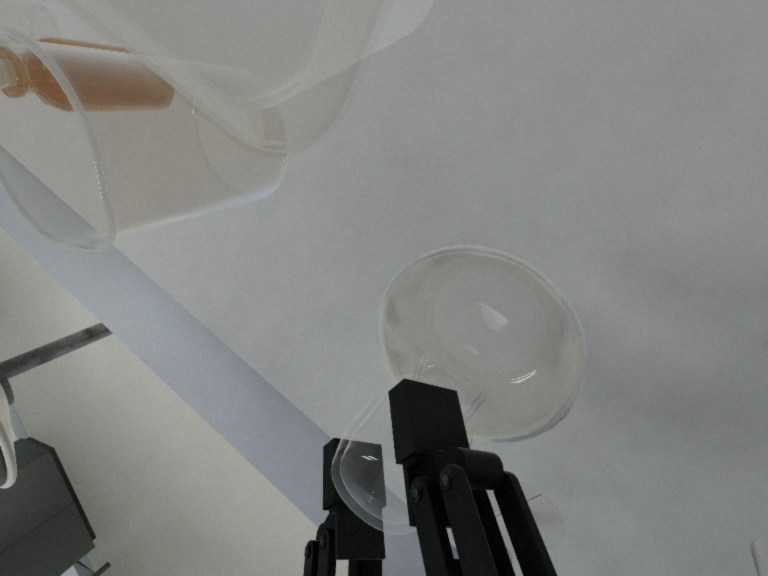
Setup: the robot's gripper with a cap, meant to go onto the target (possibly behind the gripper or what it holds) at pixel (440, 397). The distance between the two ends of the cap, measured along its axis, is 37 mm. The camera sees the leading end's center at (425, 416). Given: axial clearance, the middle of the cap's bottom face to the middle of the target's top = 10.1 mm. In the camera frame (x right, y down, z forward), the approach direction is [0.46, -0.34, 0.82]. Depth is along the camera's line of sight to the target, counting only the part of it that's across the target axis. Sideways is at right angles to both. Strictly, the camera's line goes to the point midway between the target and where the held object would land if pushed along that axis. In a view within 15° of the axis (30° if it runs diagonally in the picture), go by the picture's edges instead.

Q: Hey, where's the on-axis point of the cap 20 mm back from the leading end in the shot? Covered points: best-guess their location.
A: (398, 456)
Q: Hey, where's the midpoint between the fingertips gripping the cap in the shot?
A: (385, 424)
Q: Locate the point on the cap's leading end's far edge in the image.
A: (407, 445)
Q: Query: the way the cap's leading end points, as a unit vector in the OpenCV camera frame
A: [0.49, -0.34, 0.80]
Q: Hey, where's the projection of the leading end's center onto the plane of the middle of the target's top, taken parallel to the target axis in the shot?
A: (436, 399)
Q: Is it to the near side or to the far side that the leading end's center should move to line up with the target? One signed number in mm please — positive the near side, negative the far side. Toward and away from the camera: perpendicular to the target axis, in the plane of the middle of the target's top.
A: 2
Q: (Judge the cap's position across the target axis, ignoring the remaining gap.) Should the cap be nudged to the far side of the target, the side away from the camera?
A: No
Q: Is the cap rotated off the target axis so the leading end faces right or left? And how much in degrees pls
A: Right, 1°
